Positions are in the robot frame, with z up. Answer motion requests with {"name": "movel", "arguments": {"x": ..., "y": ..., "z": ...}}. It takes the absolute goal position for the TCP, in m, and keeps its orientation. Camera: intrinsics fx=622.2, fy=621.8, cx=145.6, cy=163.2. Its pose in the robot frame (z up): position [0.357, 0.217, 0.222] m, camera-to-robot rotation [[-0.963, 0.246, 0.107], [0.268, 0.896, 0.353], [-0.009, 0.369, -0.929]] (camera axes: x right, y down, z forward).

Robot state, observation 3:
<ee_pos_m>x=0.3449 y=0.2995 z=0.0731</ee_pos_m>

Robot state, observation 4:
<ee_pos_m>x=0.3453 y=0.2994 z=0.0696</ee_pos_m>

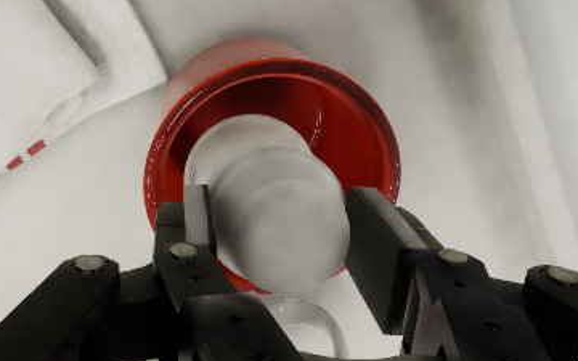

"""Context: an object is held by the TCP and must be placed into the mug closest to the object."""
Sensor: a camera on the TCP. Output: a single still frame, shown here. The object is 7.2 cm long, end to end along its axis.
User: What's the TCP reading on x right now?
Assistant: 0.3453

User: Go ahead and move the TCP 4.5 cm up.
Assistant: {"name": "movel", "arguments": {"x": 0.3453, "y": 0.2994, "z": 0.1146}}

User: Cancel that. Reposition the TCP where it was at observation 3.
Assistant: {"name": "movel", "arguments": {"x": 0.3449, "y": 0.2995, "z": 0.0731}}

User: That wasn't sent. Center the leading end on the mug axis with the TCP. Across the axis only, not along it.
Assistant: {"name": "movel", "arguments": {"x": 0.3386, "y": 0.3063, "z": 0.0696}}
